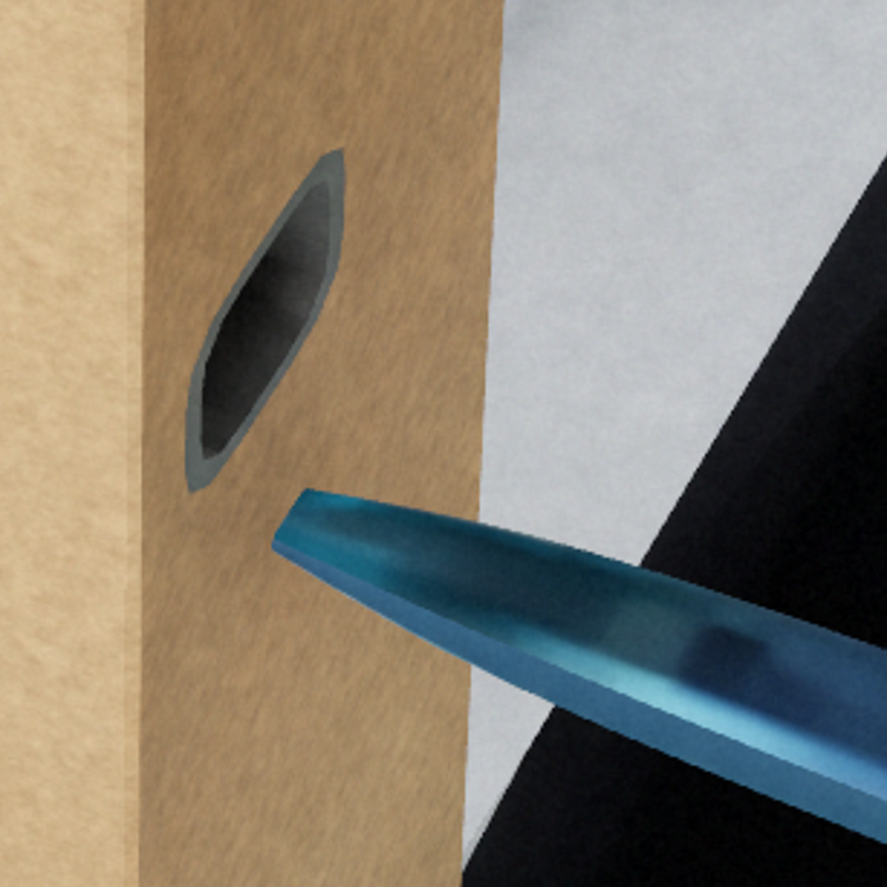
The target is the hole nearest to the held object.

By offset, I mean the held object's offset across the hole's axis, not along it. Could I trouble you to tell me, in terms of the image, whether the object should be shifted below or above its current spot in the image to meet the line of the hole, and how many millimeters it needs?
Above, 7.7 mm
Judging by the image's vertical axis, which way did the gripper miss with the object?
Down
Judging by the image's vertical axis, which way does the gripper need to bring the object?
Up
